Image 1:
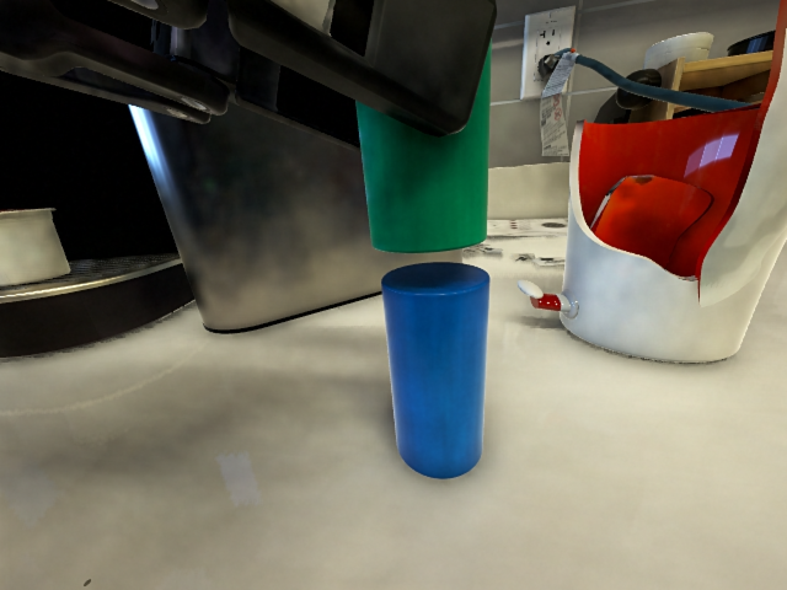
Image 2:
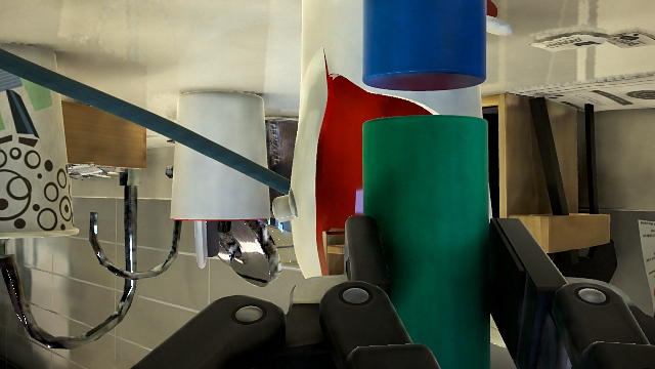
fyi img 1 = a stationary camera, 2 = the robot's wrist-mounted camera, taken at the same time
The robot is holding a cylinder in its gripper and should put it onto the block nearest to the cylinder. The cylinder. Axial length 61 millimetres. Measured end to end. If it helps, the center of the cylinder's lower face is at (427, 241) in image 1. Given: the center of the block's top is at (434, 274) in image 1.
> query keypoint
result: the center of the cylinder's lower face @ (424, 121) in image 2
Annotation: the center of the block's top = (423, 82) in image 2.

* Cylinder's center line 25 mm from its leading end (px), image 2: (425, 226)
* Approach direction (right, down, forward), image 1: [0.08, 0.93, 0.35]
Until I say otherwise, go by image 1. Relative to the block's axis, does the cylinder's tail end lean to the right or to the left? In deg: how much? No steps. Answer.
1° left
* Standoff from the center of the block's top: 9.5 mm
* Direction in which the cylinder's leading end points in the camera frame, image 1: [0.09, 0.94, 0.34]
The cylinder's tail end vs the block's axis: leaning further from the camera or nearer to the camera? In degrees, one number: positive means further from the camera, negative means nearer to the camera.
0
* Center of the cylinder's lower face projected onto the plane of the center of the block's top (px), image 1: (429, 276)
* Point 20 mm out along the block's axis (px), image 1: (432, 199)
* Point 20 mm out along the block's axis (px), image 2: (423, 165)
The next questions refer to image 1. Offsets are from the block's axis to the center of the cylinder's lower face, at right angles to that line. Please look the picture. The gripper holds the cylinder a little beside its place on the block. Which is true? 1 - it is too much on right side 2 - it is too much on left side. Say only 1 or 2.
2
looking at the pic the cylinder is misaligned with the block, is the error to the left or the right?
to the left
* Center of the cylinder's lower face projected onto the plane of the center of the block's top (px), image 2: (424, 81)
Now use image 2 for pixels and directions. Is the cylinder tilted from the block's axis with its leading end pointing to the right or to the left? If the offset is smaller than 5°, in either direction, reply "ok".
ok
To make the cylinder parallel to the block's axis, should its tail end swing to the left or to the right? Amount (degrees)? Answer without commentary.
1° left
